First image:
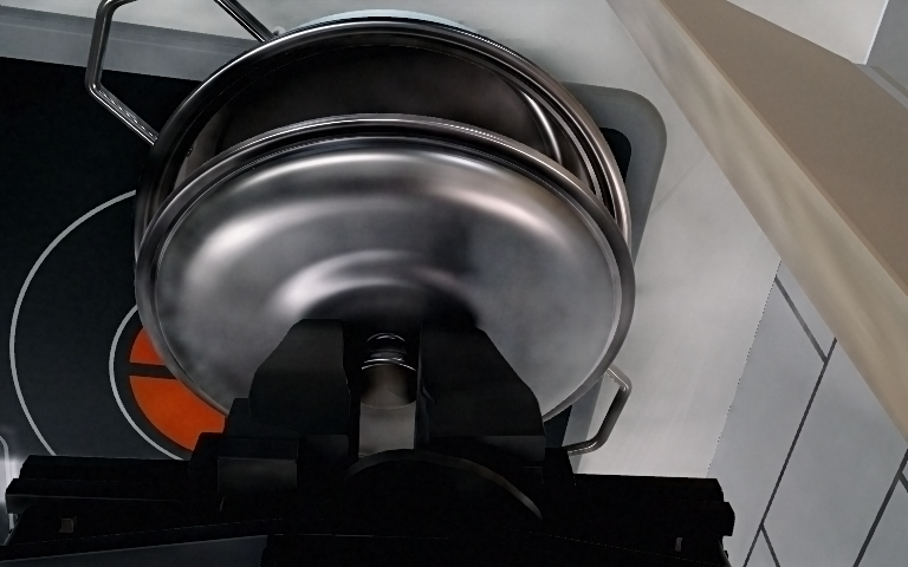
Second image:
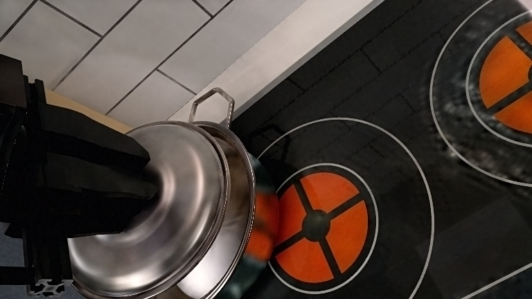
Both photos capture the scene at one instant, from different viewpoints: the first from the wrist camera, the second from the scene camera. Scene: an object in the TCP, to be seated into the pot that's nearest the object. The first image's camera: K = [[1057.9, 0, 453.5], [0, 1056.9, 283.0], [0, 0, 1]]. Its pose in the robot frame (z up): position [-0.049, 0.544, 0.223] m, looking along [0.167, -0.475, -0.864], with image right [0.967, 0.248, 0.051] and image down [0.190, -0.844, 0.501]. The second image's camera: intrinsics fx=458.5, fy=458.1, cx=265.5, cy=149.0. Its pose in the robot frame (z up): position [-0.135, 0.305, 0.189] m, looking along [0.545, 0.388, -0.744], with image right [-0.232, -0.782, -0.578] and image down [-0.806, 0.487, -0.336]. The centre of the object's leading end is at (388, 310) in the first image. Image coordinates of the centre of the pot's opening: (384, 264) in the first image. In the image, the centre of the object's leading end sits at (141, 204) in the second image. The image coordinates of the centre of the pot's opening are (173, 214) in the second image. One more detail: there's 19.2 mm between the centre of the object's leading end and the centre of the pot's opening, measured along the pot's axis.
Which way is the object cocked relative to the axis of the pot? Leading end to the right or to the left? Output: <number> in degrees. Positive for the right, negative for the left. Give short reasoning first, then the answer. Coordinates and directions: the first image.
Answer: Leading end at (388, 310)
10 mm back along its center line: (386, 351)
If it were straight, that would be at (387, 340)
The difference has a component of 1.0 px to the left
At about 5.66 px/mm, that's 1.0 / 5.66 = 0.2 mm
Its tail end leans asin(0.2 / 10) = 1° that way, so its leading end points to the right
Final answer: +1
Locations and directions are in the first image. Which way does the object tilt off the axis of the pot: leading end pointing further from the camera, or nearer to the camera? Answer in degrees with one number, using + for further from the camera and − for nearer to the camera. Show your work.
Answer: Leading end at (388, 310)
10 mm back along its center line: (386, 351)
If it were straight, that would be at (387, 340)
The difference has a component of 12.9 px further from the camera
At about 4.72 px/mm, that's 12.9 / 4.72 = 2.7 mm
Its tail end leans asin(2.7 / 10) = 16° that way, so its leading end points nearer to the camera
Final answer: -16
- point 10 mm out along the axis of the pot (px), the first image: (384, 289)
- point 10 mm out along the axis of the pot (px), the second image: (157, 209)
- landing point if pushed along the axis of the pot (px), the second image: (171, 214)
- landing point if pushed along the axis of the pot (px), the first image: (388, 260)
